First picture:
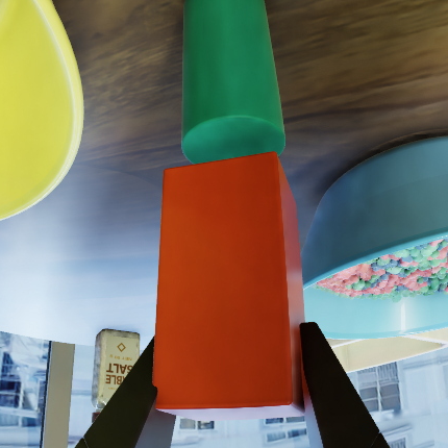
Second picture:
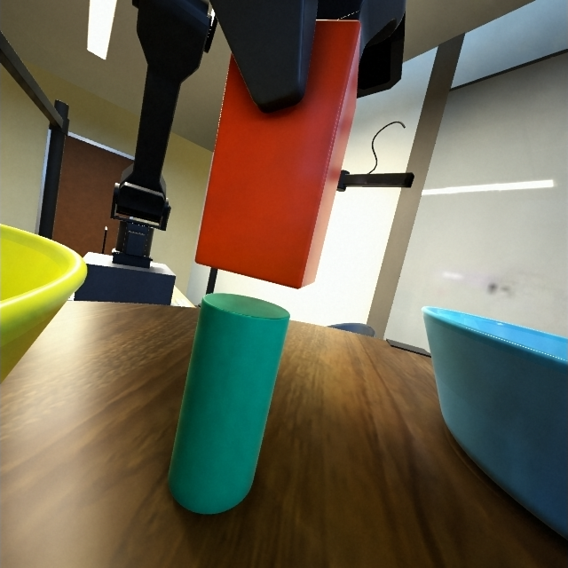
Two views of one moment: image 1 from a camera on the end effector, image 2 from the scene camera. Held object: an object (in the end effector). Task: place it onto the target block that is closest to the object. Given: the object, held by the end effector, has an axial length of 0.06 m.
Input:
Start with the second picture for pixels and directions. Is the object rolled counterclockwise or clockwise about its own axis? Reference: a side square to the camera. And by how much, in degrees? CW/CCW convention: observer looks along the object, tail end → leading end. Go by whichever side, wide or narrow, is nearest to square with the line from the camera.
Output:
17 deg clockwise
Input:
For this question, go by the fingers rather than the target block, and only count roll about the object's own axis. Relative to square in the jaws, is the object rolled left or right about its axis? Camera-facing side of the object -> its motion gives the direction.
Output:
right
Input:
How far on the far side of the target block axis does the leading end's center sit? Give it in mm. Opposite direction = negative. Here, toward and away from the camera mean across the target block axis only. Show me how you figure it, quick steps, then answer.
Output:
The second picture: leading end at (262, 274), target block at (248, 304)
The first picture: leading end at (233, 186), target block at (233, 147)
Let g be the gap along the axis, d the offset away from the second picture's camera, and s the offset to the right in the second picture
s ≈ 2.4 mm
In the second picture it looks 9.7 mm out along the axis: 0.98 g + 0.22 d = 9.7
In the first picture it looks -0.5 mm across the axis (right is positive): 0.85 d + 0.53 s = -0.5
Solving: g = 10.4 mm, d = -2.1 mm
Answer: -2.1
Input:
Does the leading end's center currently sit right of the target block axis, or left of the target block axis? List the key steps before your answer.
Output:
Leading end at (262, 274), target block at (248, 304)
Gap along the axis ≈ 10.4 mm
Pushed straight on, it lands at (255, 307)
Its miss has a component of 7.7 px right
Scale that way ≈ 3.19 px/mm
Offset = 7.7 / 3.19 = 2.4 mm
Answer: right
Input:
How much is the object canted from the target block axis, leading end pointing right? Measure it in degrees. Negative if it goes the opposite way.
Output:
0
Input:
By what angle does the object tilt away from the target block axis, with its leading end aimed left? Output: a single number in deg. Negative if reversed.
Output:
0
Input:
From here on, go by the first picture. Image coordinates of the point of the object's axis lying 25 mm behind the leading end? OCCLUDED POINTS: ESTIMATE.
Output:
(235, 274)
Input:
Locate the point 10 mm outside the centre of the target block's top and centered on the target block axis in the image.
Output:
(235, 179)
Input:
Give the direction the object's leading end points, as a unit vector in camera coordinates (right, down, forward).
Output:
[0.03, -0.80, 0.60]
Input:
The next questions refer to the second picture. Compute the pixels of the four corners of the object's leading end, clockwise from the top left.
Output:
(192, 262), (237, 264), (314, 283), (301, 291)
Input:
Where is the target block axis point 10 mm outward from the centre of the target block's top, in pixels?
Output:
(254, 273)
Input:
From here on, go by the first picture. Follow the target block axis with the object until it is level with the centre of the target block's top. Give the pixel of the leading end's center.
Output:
(232, 154)
